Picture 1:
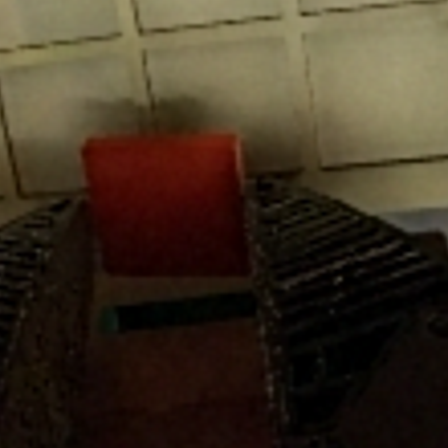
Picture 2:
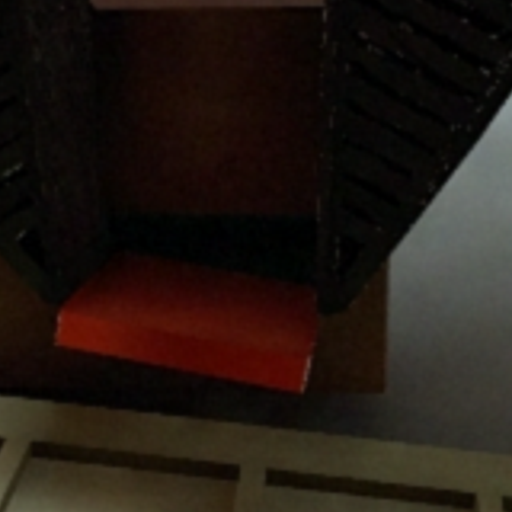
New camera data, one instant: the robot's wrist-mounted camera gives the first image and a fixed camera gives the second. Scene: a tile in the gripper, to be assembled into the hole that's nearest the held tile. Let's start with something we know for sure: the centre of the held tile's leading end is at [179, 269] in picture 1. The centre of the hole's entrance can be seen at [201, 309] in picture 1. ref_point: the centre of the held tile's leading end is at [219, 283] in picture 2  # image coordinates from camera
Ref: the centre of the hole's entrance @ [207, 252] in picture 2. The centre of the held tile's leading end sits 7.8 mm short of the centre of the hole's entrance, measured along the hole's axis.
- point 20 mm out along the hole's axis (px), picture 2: [182, 326]
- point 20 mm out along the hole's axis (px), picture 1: [183, 203]
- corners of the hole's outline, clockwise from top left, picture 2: [83, 218], [328, 219], [329, 285], [90, 283]
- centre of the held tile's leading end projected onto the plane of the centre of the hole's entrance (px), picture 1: [186, 309]
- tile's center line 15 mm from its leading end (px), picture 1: [167, 195]

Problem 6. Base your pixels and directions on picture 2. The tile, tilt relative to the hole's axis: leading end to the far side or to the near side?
far side

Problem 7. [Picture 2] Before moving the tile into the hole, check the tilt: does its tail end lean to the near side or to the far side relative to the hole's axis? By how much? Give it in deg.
9 deg to the near side
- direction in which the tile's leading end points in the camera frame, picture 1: [0.14, 0.85, 0.51]

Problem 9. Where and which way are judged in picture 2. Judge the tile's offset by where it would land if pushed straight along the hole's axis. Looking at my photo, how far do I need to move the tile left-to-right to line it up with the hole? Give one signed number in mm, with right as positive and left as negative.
-2.6 mm

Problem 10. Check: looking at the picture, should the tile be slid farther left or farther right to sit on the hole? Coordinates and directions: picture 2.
Farther left

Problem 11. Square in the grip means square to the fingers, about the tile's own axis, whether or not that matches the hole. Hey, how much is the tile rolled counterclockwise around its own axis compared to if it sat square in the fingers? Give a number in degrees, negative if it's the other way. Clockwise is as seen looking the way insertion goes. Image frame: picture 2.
-10
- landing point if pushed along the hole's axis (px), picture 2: [227, 256]
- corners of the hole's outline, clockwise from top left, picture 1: [116, 307], [288, 286], [291, 311], [111, 331]

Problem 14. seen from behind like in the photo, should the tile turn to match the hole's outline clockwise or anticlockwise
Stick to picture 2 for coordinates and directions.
anticlockwise

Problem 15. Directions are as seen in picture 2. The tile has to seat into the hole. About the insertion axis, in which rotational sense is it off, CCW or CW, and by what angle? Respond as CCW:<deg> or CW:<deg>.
CW:10

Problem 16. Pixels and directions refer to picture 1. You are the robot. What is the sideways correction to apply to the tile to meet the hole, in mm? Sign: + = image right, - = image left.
+2.5 mm

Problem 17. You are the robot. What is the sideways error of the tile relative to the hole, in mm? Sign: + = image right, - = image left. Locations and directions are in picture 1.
-2.5 mm
